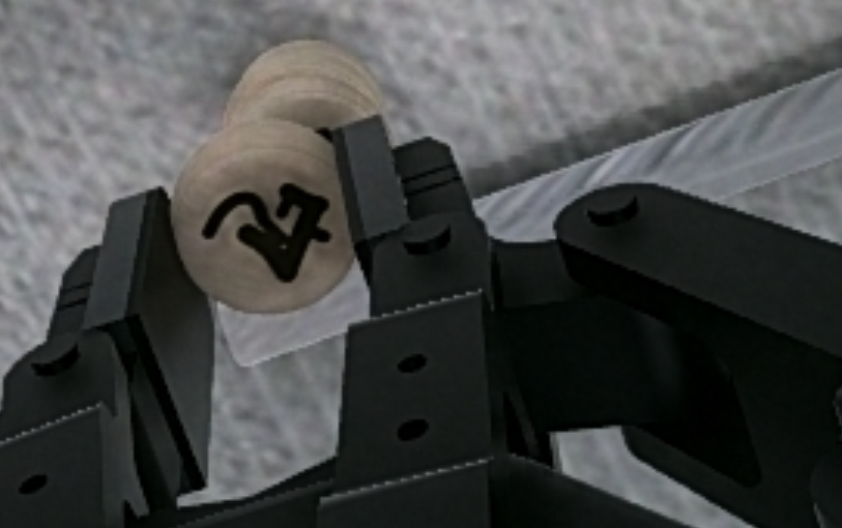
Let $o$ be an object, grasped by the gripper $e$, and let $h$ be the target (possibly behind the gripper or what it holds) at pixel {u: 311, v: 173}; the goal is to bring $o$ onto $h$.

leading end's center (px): (265, 195)
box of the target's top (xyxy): [231, 96, 391, 250]
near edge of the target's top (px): (311, 95)
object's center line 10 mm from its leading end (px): (268, 232)
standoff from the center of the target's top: 16.3 mm
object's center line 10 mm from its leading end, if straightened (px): (264, 224)

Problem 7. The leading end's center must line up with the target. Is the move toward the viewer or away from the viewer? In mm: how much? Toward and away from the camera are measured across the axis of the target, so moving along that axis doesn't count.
2.7 mm away

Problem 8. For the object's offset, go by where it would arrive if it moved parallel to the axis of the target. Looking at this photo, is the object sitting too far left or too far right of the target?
It's sitting too far left.

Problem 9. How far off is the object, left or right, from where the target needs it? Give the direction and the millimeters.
6.4 mm left

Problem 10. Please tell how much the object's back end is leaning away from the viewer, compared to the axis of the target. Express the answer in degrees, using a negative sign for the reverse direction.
+7
